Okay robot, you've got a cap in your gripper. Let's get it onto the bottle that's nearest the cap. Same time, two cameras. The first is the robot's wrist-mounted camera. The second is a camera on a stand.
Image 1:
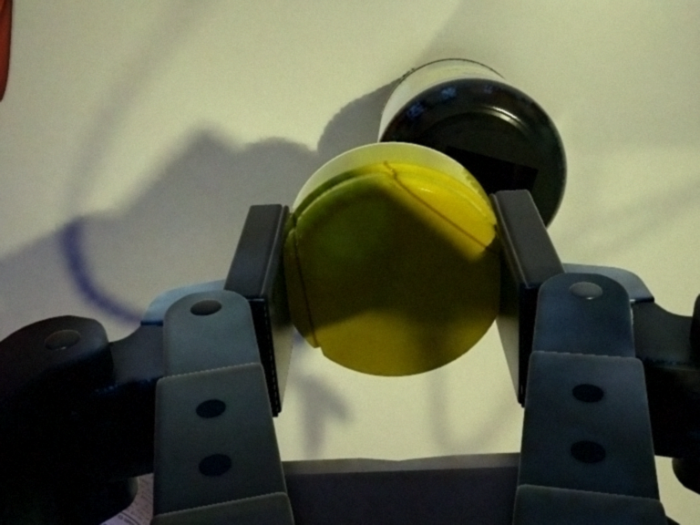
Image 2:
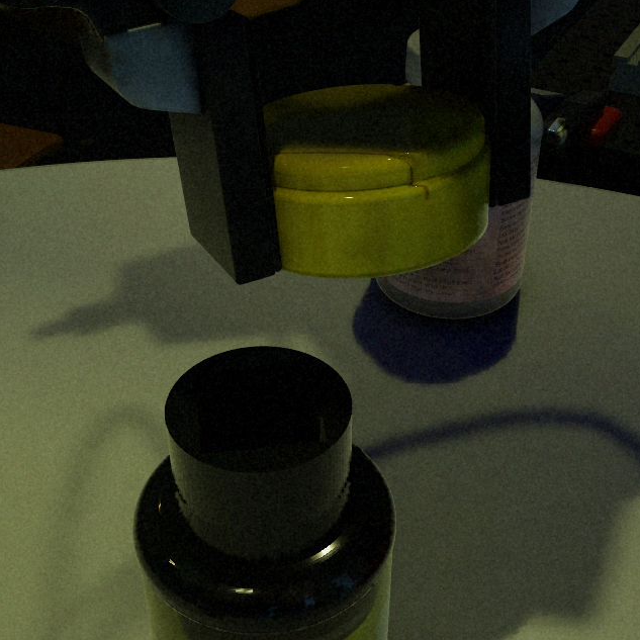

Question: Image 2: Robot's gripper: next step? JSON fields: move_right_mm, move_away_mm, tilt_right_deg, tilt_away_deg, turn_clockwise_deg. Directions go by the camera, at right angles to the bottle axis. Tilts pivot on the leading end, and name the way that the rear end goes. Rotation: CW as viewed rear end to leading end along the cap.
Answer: {"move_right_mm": -17.9, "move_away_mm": -7.4, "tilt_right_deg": 4, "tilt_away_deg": -8, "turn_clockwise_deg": 0}
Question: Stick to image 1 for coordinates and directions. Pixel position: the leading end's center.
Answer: (391, 242)
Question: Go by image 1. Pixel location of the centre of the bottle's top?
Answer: (479, 202)
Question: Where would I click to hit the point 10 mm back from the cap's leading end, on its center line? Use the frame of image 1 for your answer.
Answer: (392, 266)
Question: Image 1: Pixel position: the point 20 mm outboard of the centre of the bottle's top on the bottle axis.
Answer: (488, 225)
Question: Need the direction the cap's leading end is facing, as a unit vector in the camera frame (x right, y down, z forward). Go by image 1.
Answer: [0.04, -0.45, 0.89]
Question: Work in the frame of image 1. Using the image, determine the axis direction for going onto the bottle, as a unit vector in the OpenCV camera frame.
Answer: [0.06, -0.30, 0.95]
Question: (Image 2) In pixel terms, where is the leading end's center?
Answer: (362, 222)
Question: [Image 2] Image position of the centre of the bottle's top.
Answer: (258, 404)
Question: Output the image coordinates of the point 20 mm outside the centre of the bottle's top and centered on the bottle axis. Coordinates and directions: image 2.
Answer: (252, 312)
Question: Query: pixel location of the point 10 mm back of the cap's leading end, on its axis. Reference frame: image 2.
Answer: (358, 163)
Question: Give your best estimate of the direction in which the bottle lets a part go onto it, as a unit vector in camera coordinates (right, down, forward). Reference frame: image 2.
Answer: [0.00, 0.80, 0.61]
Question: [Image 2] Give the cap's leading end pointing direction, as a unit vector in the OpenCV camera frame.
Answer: [0.08, 0.87, 0.48]
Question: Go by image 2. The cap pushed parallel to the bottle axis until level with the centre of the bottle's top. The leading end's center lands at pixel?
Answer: (359, 375)
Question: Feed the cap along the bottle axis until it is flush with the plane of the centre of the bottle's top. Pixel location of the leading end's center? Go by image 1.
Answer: (392, 202)
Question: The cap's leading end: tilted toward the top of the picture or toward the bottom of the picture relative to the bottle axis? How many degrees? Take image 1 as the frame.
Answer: 9° up
